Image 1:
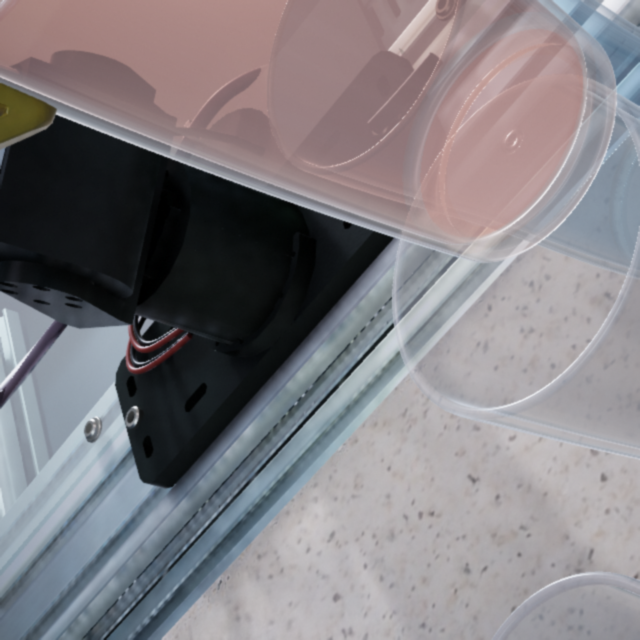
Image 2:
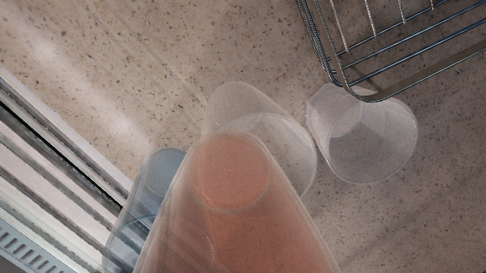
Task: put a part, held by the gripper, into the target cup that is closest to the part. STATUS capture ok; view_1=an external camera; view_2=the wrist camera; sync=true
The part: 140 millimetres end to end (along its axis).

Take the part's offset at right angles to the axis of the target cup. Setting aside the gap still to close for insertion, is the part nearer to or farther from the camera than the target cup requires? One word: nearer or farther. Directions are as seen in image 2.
nearer
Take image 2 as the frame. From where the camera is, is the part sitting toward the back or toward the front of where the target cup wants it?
front
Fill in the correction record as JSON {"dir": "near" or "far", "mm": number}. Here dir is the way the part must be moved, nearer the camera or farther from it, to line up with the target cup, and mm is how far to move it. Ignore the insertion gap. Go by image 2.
{"dir": "far", "mm": 10.1}
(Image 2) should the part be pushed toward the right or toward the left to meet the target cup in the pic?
toward the right
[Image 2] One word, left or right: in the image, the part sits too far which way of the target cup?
left
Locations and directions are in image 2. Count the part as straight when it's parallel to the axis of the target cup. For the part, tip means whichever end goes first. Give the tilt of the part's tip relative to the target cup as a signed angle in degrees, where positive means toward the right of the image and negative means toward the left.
+4°
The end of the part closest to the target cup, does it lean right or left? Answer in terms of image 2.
It leans right.
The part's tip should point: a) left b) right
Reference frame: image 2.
a
